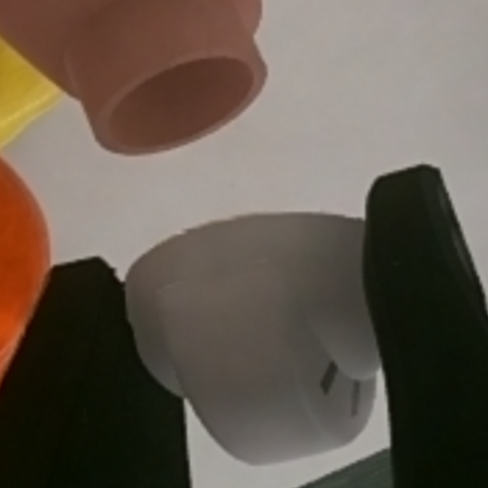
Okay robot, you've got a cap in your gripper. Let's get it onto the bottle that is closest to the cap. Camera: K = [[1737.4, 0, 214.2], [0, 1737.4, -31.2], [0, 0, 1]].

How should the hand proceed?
Tilt the cap's tail end 16 degrees right, pivoting on its leading end. Shift the cap 8 mm toward the camera. Then slide it straight on.
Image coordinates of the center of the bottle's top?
[181, 103]
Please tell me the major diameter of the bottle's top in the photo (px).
188 px
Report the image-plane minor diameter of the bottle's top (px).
85 px
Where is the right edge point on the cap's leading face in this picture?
[401, 240]
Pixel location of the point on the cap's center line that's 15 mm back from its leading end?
[281, 408]
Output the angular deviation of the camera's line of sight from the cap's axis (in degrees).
68 degrees
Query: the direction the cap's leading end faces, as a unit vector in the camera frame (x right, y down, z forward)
[-0.10, -0.85, 0.52]
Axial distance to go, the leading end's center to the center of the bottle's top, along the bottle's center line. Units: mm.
16 mm
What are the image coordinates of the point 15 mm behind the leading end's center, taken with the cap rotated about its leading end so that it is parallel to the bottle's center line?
[322, 397]
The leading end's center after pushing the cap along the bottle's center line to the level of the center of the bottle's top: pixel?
[204, 130]
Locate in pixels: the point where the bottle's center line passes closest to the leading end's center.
[242, 240]
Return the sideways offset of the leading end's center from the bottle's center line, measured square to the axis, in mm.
8 mm
